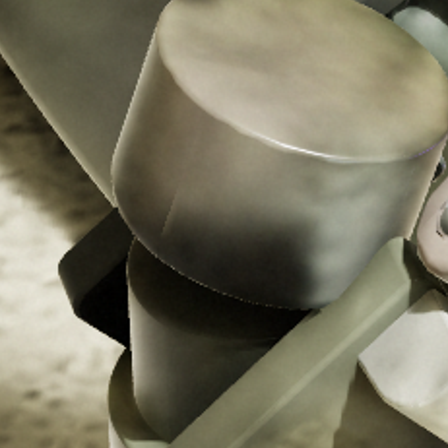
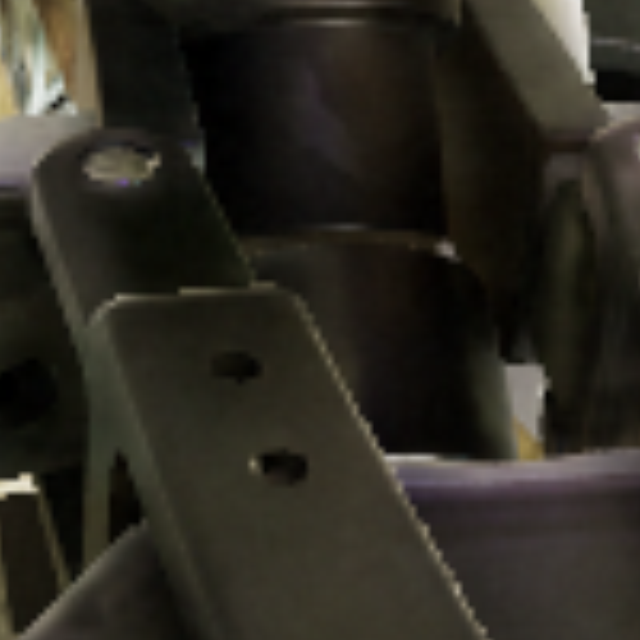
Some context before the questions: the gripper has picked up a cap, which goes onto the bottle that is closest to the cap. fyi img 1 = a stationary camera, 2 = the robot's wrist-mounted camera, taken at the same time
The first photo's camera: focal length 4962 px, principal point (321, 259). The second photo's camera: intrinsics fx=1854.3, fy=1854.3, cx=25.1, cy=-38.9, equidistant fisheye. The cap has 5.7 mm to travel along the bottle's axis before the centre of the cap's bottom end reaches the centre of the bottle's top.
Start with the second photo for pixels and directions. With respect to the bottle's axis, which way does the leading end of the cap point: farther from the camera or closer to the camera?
farther
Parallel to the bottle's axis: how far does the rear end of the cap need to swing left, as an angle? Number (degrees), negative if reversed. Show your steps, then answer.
Leading end at (319, 318)
10 mm back along its center line: (331, 426)
If it were straight, that would be at (326, 434)
The difference has a component of 5.3 px right
At about 11.9 px/mm, that's 5.3 / 11.9 = 0.4 mm
Its rear end leans asin(0.4 / 10) = 2° that way, so its leading end points left
Final answer: 2
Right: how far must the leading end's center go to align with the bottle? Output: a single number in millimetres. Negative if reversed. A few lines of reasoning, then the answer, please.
Leading end at (319, 318), bottle at (307, 254)
Gap along the axis ≈ 5.7 mm
Pushed straight on, it lands at (315, 253)
Its miss has a component of 8.5 px right
Scale that way ≈ 11.58 px/mm
Offset = 8.5 / 11.58 = 0.7 mm
Final answer: -0.7
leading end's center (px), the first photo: (253, 219)
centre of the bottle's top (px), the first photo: (250, 258)
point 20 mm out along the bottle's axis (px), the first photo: (244, 104)
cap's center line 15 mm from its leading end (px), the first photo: (296, 97)
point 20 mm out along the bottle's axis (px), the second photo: (320, 485)
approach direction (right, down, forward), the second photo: [-0.03, -0.95, 0.31]
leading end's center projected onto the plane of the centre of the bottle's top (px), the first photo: (255, 261)
